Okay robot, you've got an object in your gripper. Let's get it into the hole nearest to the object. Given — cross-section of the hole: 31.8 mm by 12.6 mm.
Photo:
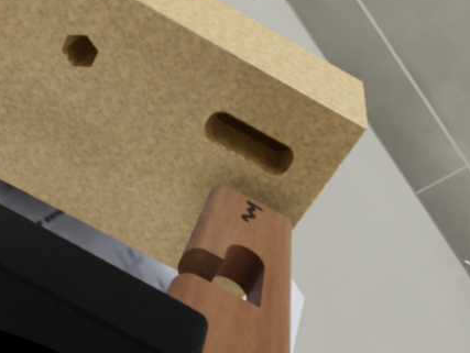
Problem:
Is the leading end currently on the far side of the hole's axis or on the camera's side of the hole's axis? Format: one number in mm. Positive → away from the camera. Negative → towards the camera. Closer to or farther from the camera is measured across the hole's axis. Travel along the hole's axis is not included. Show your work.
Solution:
Leading end at (249, 214), hole at (248, 143)
Gap along the axis ≈ 13.7 mm
Pushed straight in, it lands at (256, 187)
Its miss has a component of 40.1 px away from the camera
Scale that way ≈ 2.51 px/mm
Offset = 40.1 / 2.51 = 16.0 mm
So: 16.0
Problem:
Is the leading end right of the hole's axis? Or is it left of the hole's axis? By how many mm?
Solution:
right, 6.6 mm
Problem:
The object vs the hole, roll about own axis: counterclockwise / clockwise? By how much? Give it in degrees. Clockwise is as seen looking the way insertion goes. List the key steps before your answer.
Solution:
Across its leading end, its midline runs from (209, 193) to (289, 234)
Matched to the hole, that would run from (210, 191) to (288, 236)
So it's rolled about 2° counterclockwise
So: counterclockwise, 2°
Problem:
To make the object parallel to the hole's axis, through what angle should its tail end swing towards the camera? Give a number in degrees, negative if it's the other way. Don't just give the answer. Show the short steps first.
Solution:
If it were straight, the object would be seen about 40° from end-on
It's seen about 25° from end-on
Its tail end leans 40 - 25 = 15° towards the camera, so its leading end points away from the camera
So: -15
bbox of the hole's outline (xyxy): [204, 111, 293, 174]
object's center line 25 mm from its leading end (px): (240, 255)
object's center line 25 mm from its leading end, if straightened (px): (233, 275)
